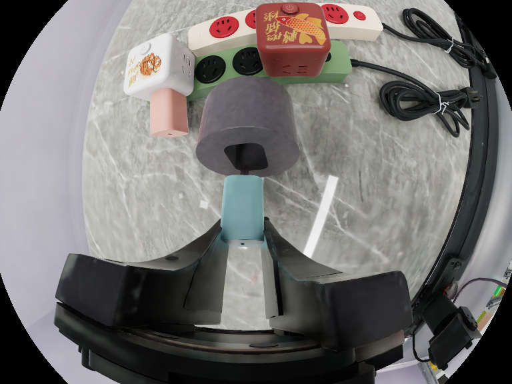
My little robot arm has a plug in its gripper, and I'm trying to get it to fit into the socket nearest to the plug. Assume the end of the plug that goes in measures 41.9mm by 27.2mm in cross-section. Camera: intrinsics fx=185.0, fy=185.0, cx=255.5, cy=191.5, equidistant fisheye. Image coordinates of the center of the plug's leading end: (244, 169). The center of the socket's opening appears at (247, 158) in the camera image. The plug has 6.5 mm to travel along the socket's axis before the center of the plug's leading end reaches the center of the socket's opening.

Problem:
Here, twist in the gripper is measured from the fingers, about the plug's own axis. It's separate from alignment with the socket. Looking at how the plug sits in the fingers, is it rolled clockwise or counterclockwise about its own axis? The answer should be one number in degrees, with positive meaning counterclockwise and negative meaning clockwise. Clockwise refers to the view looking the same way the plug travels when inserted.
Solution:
0
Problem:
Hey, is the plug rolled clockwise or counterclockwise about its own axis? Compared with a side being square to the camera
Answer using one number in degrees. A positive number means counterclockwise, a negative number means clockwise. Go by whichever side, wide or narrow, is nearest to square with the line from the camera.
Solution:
+2
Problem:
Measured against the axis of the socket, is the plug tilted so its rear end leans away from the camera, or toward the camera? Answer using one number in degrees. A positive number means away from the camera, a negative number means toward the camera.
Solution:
-5
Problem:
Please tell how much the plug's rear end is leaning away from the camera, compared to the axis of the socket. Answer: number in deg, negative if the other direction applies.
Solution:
-5
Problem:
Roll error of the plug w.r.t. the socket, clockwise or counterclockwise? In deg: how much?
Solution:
Clockwise, 13 deg
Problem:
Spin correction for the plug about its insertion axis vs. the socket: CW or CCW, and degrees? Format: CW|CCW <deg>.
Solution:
CCW 13
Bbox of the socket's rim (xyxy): [224, 143, 268, 170]
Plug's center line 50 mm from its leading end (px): (242, 232)
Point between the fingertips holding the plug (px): (243, 211)
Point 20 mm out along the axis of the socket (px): (247, 182)
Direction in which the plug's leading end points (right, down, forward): [0.01, -0.92, 0.39]
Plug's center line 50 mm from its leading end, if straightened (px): (243, 232)
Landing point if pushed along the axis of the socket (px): (245, 162)
